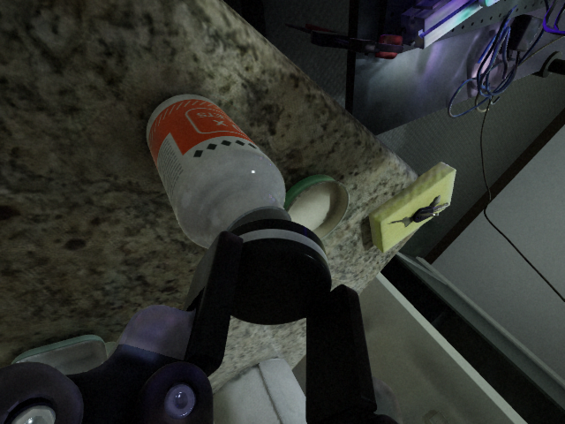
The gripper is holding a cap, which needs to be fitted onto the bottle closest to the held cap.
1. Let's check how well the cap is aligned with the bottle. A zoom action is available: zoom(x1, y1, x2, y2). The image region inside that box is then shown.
zoom(180, 170, 370, 360)
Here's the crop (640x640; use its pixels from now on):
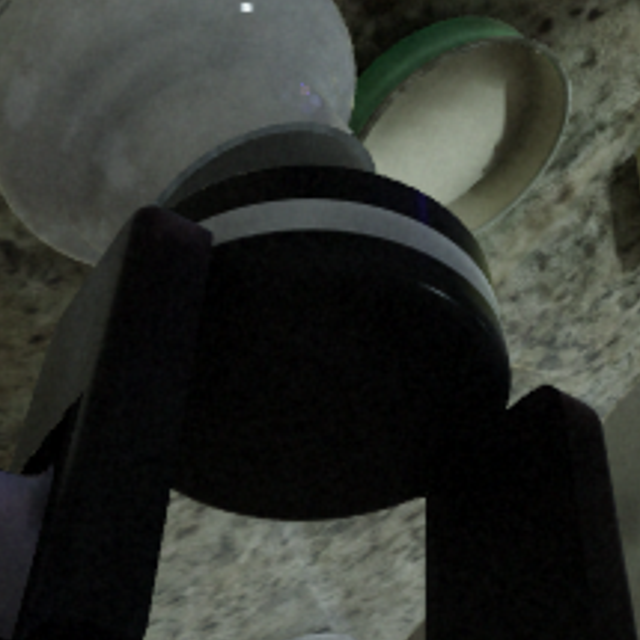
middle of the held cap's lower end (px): [307, 306]
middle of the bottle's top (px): [261, 232]
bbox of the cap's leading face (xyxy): [120, 161, 492, 422]
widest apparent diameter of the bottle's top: 274 px
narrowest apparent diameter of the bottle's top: 176 px
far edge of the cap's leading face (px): [362, 416]
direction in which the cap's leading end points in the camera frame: [-0.04, -0.60, 0.80]
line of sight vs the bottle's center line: 49.6 degrees
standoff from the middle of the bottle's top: 13 mm
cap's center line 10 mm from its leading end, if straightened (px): [351, 373]
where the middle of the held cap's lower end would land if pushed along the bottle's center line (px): [259, 232]

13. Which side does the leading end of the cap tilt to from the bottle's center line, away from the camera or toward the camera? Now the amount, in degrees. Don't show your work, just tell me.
away, 13.3 degrees

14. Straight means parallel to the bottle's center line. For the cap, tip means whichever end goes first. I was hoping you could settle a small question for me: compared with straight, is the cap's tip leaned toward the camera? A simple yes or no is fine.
No

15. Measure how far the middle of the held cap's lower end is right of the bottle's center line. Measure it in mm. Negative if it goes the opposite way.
0

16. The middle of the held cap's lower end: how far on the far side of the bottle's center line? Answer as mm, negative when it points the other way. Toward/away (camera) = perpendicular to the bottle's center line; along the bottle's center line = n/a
0

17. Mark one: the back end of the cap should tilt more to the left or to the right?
right

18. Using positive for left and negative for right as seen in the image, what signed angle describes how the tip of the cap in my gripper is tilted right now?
-22.8°
